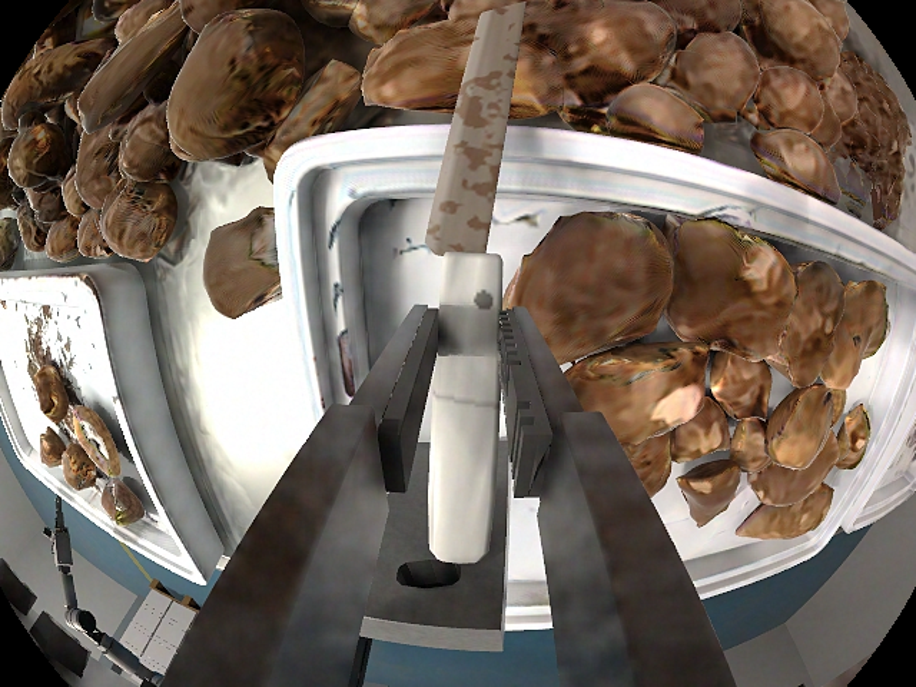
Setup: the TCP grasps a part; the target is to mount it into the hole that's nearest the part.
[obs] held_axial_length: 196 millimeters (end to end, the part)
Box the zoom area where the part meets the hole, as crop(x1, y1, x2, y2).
crop(300, 310, 630, 640)
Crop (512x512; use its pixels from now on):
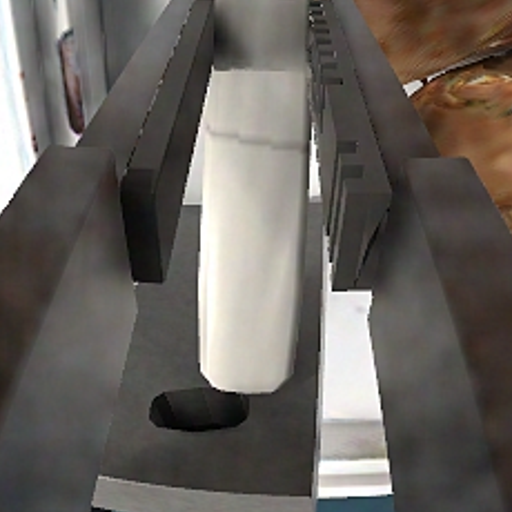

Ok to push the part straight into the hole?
No. Tilt the part's back end 13 deg left and 12 deg closer to the camera, pivoting on its leading end. Move the part 11.3 mm left and 3.2 mm farther from the camera. Then slide it straight in.
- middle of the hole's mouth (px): (198, 409)
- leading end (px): (245, 387)
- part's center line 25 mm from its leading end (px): (251, 293)
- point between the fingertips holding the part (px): (262, 27)
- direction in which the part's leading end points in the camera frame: [-0.05, 0.99, 0.10]
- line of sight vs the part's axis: 49 deg
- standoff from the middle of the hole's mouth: 8.6 mm
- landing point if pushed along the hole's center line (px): (250, 407)
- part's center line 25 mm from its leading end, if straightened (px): (228, 314)
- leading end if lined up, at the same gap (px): (191, 389)
